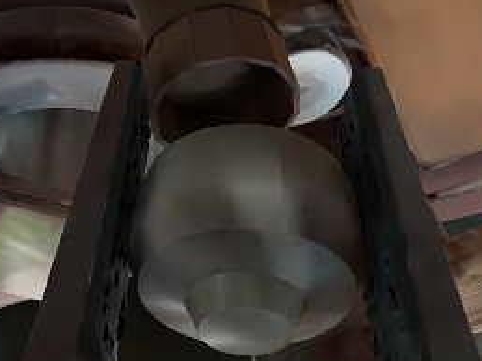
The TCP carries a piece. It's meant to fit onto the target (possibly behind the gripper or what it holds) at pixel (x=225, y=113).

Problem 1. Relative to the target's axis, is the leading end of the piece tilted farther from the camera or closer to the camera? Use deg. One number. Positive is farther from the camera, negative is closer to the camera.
5
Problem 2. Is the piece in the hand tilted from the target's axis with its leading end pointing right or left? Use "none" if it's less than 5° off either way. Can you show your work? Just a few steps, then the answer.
Leading end at [245, 194]
20 mm back along its center line: [245, 294]
If it were straight, that would be at [268, 296]
The difference has a component of 21.3 px left
At about 5.84 px/mm, that's 21.3 / 5.84 = 3.6 mm
Its tail end leans asin(3.6 / 20) = 10° that way, so its leading end points right
So: Right
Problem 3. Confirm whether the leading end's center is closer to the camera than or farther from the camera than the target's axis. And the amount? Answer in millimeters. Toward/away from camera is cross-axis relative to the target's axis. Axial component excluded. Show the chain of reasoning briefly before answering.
Leading end at [245, 194], target at [225, 113]
Gap along the axis ≈ 24.1 mm
Pushed straight on, it lands at [225, 105]
Its miss has a component of 8.2 px closer to the camera
Scale that way ≈ 2.84 px/mm
Offset = 8.2 / 2.84 = 2.9 mm
So: 2.9 mm closer
